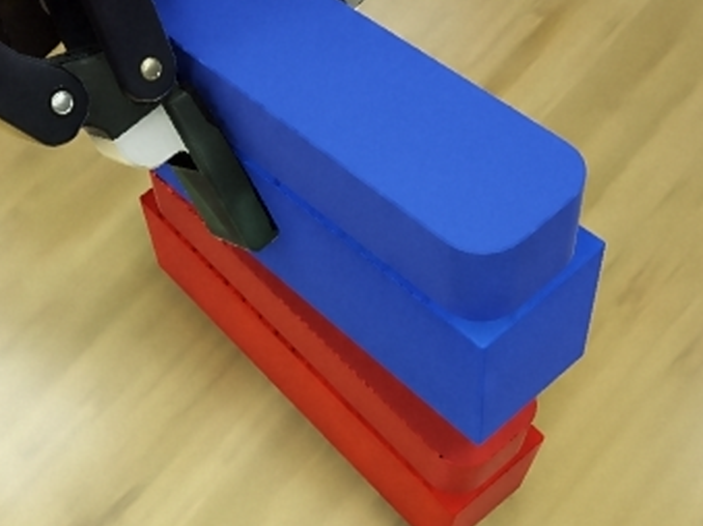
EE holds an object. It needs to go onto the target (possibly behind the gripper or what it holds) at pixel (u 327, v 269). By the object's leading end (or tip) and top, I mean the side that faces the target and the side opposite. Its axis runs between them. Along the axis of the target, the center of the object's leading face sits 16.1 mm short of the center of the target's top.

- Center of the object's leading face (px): [325, 235]
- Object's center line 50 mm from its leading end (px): [300, 78]
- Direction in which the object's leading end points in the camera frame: [0.21, 0.48, 0.85]
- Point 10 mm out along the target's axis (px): [326, 248]
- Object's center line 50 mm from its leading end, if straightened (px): [324, 98]
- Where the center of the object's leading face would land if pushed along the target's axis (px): [326, 270]
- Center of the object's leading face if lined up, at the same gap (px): [326, 235]
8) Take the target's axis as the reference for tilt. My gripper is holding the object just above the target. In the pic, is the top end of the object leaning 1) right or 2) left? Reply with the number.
2
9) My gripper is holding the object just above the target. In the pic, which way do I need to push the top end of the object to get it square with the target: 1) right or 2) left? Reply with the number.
1
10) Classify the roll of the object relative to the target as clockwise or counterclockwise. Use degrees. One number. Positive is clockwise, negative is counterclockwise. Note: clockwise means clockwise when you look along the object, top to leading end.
-1
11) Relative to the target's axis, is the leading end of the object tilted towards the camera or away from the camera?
Towards
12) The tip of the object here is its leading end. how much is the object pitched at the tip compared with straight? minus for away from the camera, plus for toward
+6°
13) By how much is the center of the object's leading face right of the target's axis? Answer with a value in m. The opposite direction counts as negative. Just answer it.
0.000
